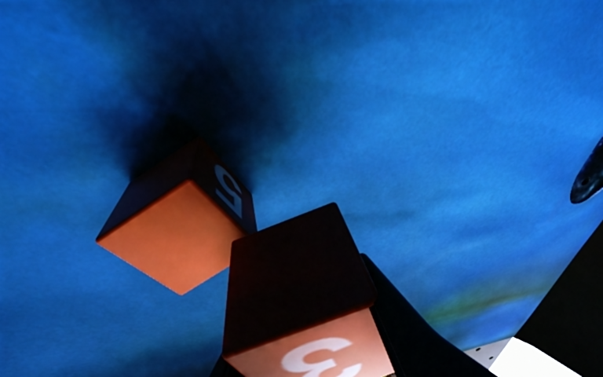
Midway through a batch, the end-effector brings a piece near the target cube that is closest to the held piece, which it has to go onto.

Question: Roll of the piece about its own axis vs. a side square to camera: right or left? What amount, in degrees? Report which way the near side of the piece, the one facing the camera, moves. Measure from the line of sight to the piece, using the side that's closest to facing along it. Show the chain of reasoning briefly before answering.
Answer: Across its leading end, its midline runs from (254, 273) to (349, 237)
Square to the camera, that would run from (250, 266) to (350, 244)
So it's rolled about 12° left
Final answer: 12° left
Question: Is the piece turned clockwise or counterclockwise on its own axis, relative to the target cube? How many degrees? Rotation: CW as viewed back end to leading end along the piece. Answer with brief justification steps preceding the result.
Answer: Across its leading end, its midline runs from (254, 273) to (349, 237)
Matched to the target cube, that would run from (258, 278) to (346, 231)
So it's rolled about 10° clockwise
Final answer: 10° clockwise
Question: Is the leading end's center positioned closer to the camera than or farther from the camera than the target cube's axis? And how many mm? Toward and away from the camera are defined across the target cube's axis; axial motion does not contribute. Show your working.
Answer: Leading end at (301, 255), target cube at (184, 245)
Gap along the axis ≈ 4.6 mm
Pushed straight on, it lands at (297, 244)
Its miss has a component of 13.5 px farther from the camera
Scale that way ≈ 2.6 px/mm
Offset = 13.5 / 2.6 = 5.2 mm
Final answer: 5.2 mm farther
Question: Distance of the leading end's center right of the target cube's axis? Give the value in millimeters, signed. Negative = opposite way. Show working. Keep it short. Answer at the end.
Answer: Leading end at (301, 255), target cube at (184, 245)
Gap along the axis ≈ 4.6 mm
Pushed straight on, it lands at (297, 244)
Its miss has a component of 112.5 px right
Scale that way ≈ 3.56 px/mm
Offset = 112.5 / 3.56 = 31.6 mm
Final answer: 31.6
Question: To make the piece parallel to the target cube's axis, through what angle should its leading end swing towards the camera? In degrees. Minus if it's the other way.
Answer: -1
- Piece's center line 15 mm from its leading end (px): (310, 300)
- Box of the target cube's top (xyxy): [90, 177, 261, 297]
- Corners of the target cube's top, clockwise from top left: (90, 242), (189, 177), (261, 247), (180, 297)
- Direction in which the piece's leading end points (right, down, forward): [-0.16, -0.53, 0.83]
